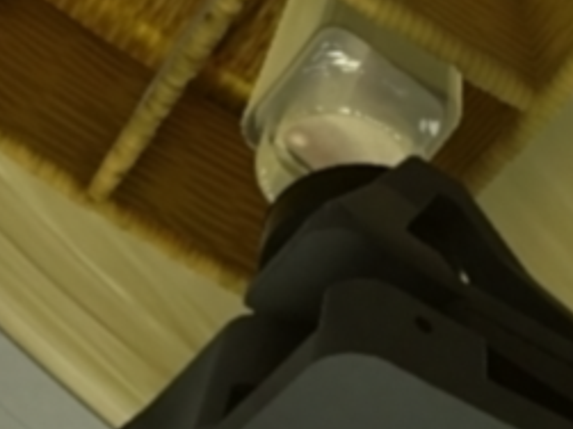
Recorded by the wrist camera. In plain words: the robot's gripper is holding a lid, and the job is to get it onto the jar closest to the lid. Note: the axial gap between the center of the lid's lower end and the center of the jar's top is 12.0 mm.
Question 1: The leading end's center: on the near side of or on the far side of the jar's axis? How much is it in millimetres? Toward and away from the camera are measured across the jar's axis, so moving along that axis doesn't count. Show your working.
Leading end at [362, 240], jar at [338, 175]
Gap along the axis ≈ 12.0 mm
Pushed straight on, it lands at [367, 207]
Its miss has a component of 26.3 px to the far side
Scale that way ≈ 3.44 px/mm
Offset = 26.3 / 3.44 = 7.6 mm
Final answer: 7.6 mm to the far side
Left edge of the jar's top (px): [255, 160]
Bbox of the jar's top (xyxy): [255, 106, 421, 238]
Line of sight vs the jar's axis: 37°
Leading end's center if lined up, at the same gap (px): [331, 208]
